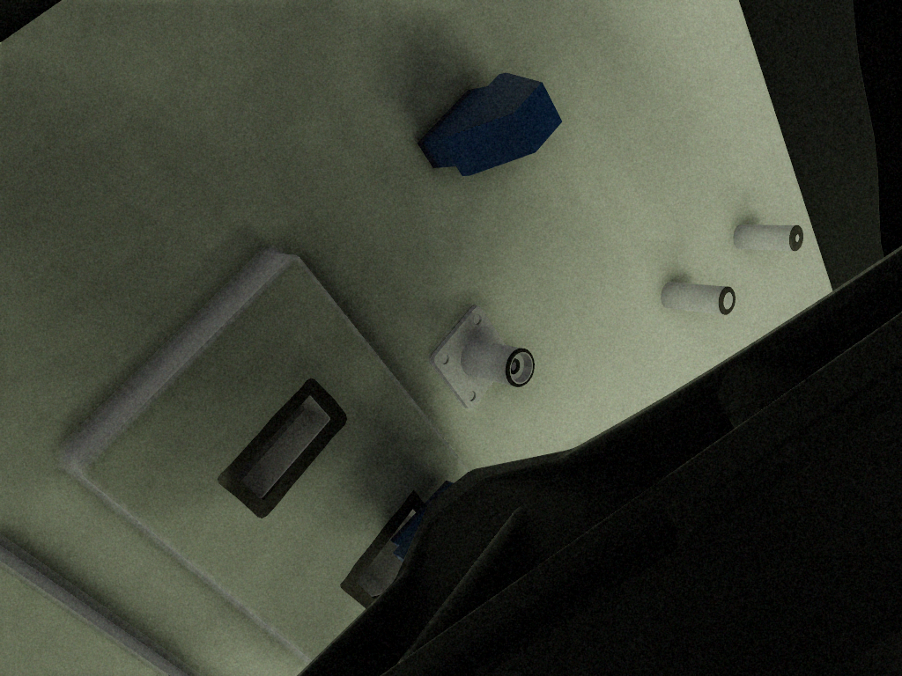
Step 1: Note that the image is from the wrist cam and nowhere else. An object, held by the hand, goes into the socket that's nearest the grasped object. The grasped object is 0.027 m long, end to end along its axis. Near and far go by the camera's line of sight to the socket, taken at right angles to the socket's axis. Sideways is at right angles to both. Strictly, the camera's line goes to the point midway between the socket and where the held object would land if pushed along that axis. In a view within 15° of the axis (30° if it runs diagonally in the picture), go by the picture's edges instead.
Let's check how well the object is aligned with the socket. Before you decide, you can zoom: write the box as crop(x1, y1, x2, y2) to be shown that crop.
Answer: crop(330, 420, 580, 670)
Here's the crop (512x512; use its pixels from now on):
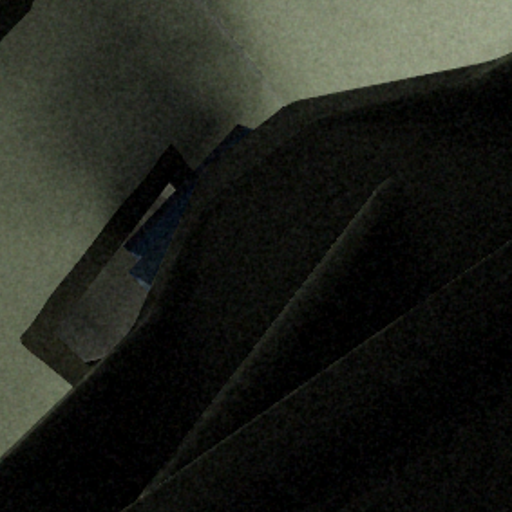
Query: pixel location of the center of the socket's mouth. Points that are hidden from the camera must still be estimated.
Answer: [139, 282]
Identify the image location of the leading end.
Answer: [207, 212]
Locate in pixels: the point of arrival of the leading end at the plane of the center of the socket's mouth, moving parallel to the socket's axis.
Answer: [180, 198]
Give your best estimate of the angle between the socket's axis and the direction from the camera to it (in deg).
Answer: 42°
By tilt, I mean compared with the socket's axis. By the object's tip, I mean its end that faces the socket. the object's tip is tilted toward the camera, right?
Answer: no
